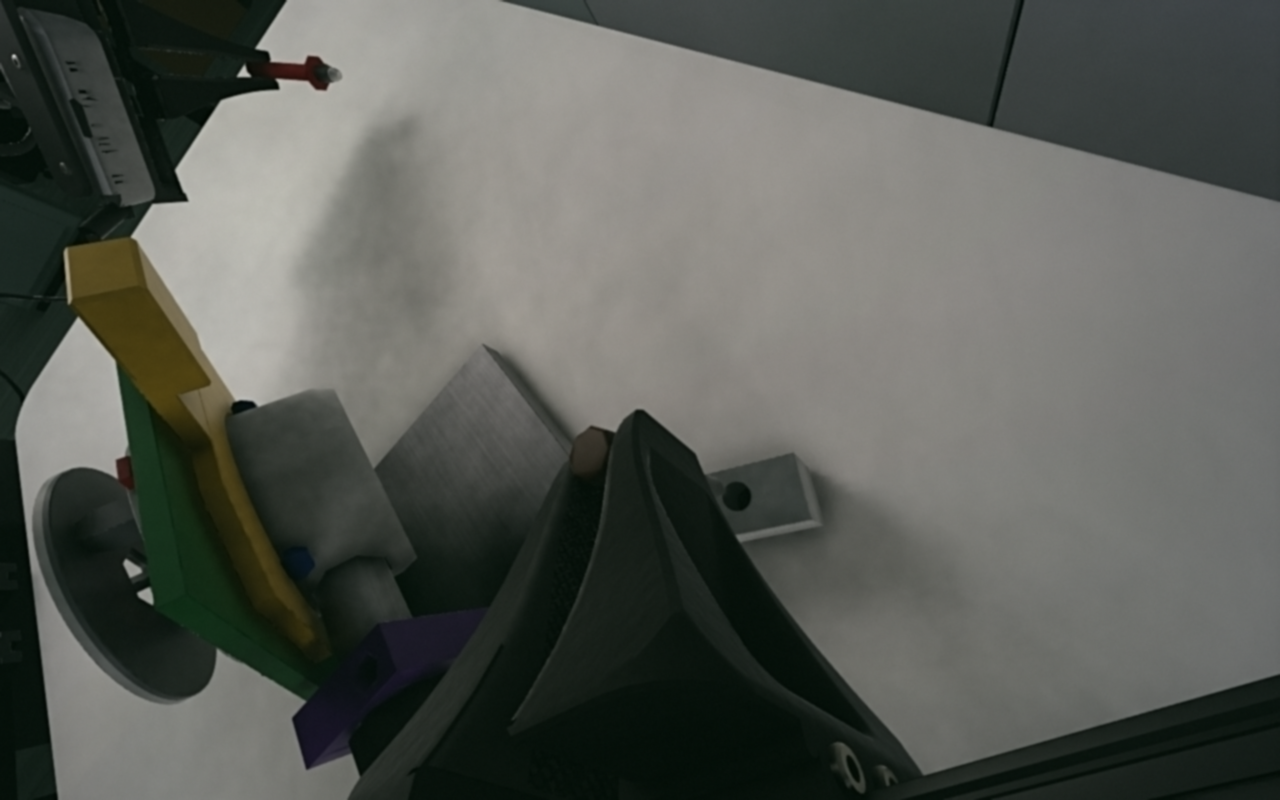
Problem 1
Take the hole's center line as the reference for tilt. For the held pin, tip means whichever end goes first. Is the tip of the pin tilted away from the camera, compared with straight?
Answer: No
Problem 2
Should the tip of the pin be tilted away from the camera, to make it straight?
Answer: Yes
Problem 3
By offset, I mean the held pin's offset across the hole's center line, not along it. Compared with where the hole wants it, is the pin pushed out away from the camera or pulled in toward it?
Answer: Pushed out
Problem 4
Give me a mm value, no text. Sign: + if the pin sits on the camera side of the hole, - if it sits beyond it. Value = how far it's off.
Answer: -2
